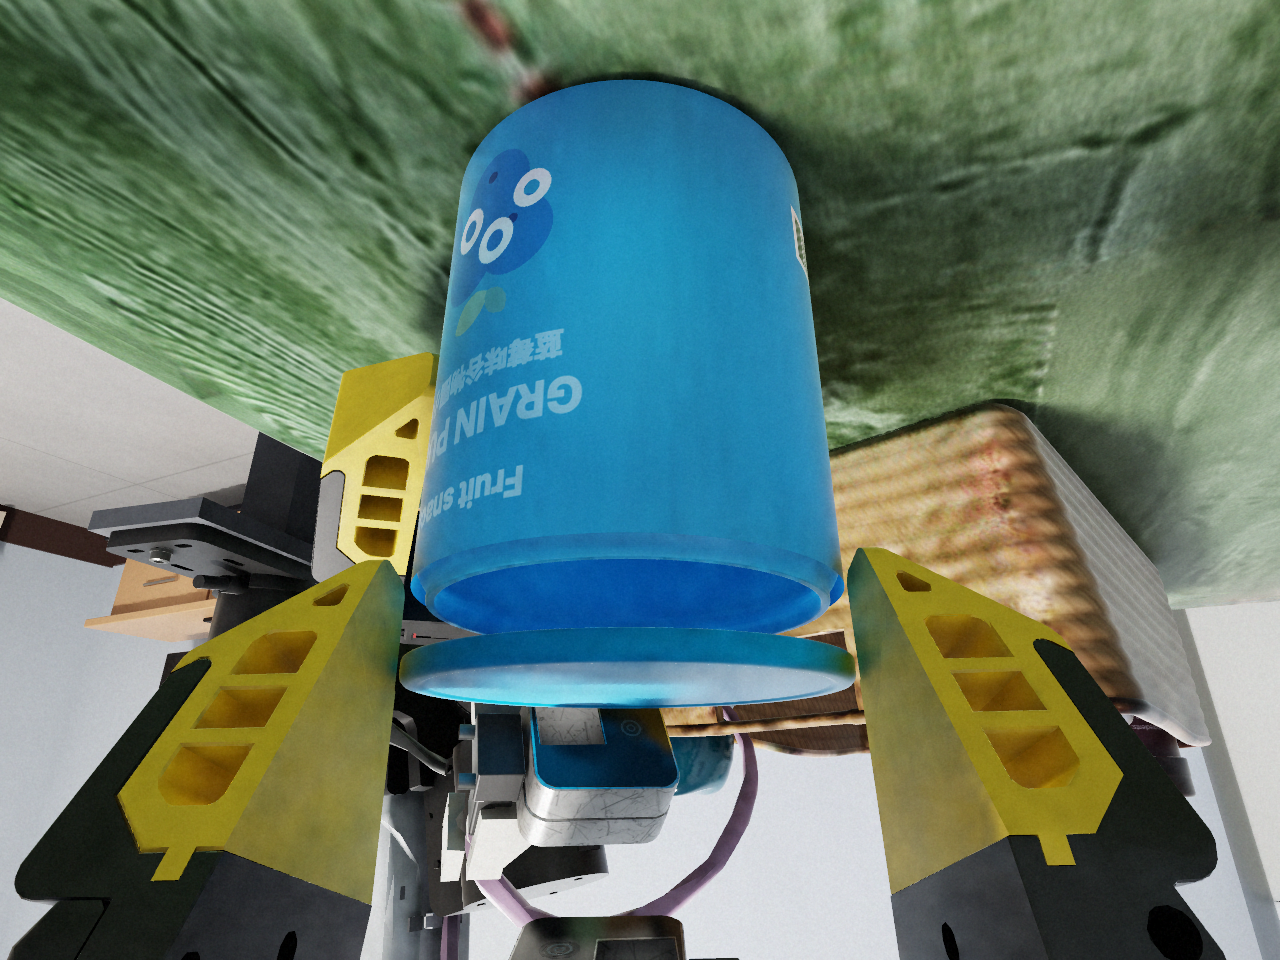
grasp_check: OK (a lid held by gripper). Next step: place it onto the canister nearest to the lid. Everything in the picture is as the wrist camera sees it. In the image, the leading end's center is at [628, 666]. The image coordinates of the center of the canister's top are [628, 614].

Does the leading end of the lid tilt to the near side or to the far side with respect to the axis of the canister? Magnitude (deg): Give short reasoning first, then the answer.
If it were straight, the lid would be seen about 81° from end-on
It's seen about 83° from end-on
Its rear end leans 83 - 81 = 2° to the far side, so its leading end points to the near side
=> near side, 2°

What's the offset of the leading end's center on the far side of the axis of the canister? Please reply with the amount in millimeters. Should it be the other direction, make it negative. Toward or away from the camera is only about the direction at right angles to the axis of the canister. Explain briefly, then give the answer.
Leading end at [628, 666], canister at [628, 614]
Gap along the axis ≈ 10.5 mm
Pushed straight on, it lands at [628, 621]
Its miss has a component of 6.9 px to the far side
Scale that way ≈ 0.94 px/mm
Offset = 6.9 / 0.94 = 7.3 mm
=> +7.3

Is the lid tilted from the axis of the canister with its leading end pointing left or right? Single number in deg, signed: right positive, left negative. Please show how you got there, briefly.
Leading end at [628, 666]
10 mm back along its center line: [628, 711]
If it were straight, that would be at [628, 711]
The difference has a component of 0.1 px right
At about 4.43 px/mm, that's 0.1 / 4.43 = 0.0 mm
Its rear end leans asin(0.0 / 10) = 0° that way
=> 0
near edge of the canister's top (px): [628, 555]
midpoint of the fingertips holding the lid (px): [623, 565]
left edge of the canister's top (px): [429, 614]
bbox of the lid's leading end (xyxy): [402, 626, 853, 689]
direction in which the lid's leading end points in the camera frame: [0.00, -0.93, 0.38]
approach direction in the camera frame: [0.00, -0.92, 0.39]
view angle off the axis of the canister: 77°
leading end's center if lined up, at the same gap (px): [628, 661]
